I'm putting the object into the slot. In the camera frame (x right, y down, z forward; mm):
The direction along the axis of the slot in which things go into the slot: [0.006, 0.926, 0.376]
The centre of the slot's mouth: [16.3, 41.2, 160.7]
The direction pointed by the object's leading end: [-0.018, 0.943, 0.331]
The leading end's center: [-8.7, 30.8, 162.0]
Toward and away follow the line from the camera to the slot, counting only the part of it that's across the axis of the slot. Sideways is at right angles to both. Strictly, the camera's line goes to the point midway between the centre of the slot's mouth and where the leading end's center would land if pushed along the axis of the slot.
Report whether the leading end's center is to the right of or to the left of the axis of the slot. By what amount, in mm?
left, 25 mm
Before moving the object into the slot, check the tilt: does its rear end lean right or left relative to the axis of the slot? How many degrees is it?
right, 1°
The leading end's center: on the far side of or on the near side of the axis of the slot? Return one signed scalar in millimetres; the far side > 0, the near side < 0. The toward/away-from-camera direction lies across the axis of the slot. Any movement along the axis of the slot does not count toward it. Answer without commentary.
4
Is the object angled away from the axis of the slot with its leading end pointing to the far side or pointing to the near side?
near side
